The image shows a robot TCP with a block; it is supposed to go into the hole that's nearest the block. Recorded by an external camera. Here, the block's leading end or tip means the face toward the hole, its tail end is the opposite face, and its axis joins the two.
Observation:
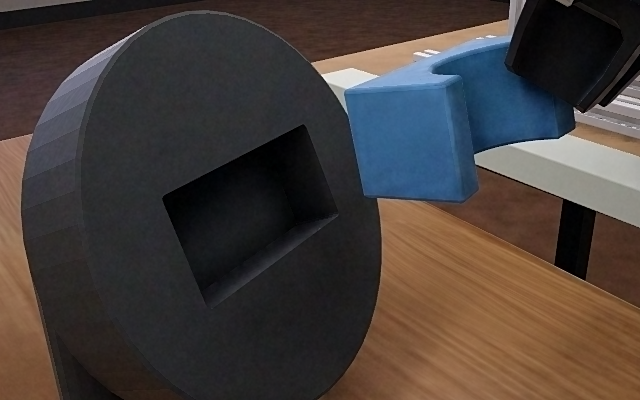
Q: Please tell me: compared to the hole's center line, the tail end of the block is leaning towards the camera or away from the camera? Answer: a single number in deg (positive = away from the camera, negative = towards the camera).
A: -9
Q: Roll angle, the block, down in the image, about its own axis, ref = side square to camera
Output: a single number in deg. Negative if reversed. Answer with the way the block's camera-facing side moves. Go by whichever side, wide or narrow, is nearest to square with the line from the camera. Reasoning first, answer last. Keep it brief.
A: Across its leading end, its midline runs from (411, 62) to (431, 160)
Square to the camera, that would run from (418, 61) to (424, 162)
So it's rolled about 14° down in the image
Final answer: 14
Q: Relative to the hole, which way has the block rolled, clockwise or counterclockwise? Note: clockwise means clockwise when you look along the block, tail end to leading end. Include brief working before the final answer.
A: Across its leading end, its midline runs from (411, 62) to (431, 160)
Matched to the hole, that would run from (410, 63) to (432, 159)
So it's rolled about 2° clockwise
Final answer: Clockwise
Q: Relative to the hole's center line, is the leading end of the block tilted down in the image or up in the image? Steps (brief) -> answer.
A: Leading end at (421, 112)
30 mm back along its center line: (514, 105)
If it were straight, that would be at (517, 81)
The difference has a component of 22.4 px down in the image
At about 3.85 px/mm, that's 22.4 / 3.85 = 5.8 mm
Its tail end leans asin(5.8 / 30) = 11° that way, so its leading end points up in the image
Final answer: Up
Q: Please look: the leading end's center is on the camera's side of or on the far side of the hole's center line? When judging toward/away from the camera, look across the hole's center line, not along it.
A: Far side
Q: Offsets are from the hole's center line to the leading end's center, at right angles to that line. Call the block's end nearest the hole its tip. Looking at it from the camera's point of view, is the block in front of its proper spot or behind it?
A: behind
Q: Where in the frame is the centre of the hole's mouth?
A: (261, 207)
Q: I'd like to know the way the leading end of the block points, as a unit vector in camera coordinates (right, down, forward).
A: [-0.70, -0.03, 0.72]
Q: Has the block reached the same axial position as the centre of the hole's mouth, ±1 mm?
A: No
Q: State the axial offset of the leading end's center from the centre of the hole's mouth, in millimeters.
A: 37.9 mm
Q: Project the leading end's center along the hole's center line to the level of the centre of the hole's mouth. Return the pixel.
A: (322, 144)
